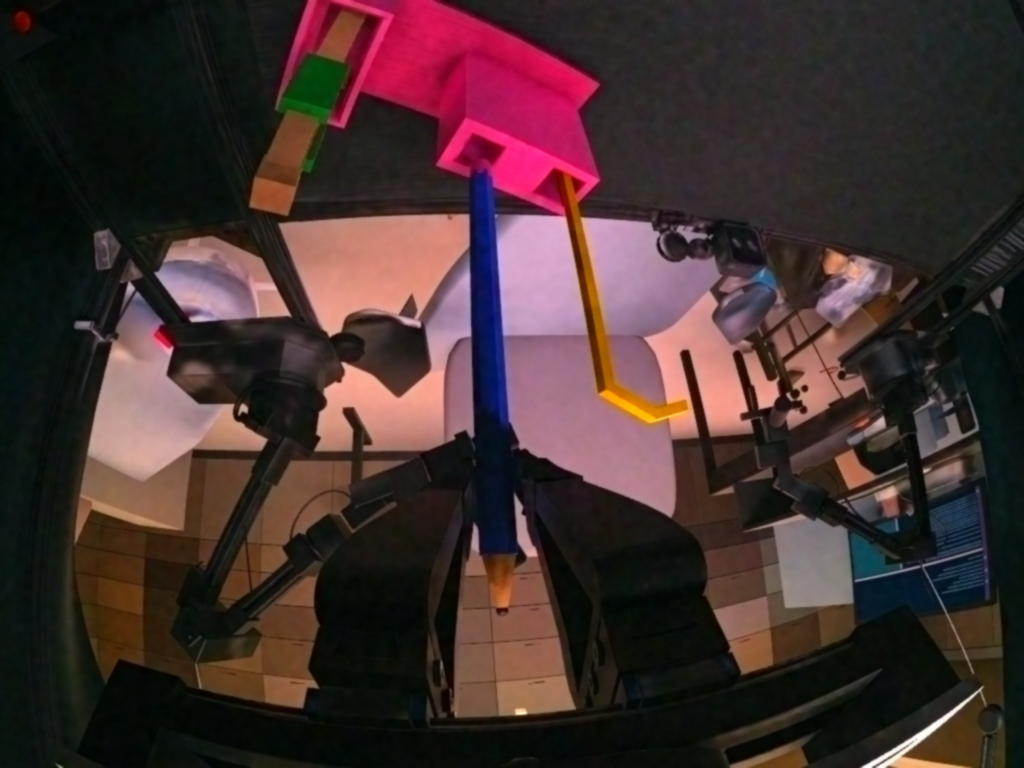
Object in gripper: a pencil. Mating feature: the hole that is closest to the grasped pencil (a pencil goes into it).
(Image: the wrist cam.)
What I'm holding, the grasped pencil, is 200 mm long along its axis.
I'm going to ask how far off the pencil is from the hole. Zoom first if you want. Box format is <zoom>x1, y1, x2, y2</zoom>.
<zoom>430, 120, 540, 230</zoom>
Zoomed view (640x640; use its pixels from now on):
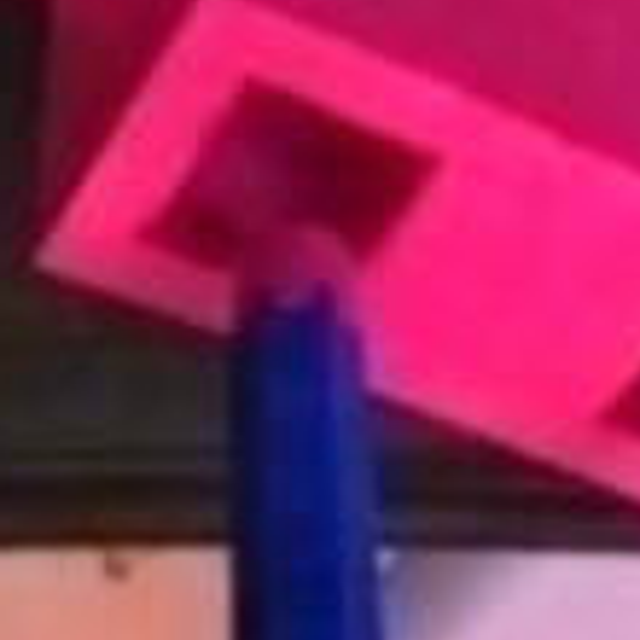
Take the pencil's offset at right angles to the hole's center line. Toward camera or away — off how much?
2 mm away from the camera.
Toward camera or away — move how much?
2 mm toward the camera.
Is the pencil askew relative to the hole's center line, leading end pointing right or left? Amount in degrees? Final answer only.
0 degrees
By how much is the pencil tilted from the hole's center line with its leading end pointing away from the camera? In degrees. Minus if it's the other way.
4
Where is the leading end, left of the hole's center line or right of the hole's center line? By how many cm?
0.0 cm
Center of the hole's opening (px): (287, 197)
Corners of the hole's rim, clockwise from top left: (241, 76), (442, 160), (331, 311), (136, 236)
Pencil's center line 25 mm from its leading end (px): (299, 436)
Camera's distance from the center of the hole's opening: 24.6 cm
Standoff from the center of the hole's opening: 0.8 cm
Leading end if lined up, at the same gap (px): (289, 249)
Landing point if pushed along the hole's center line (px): (291, 213)
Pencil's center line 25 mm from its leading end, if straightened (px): (301, 451)
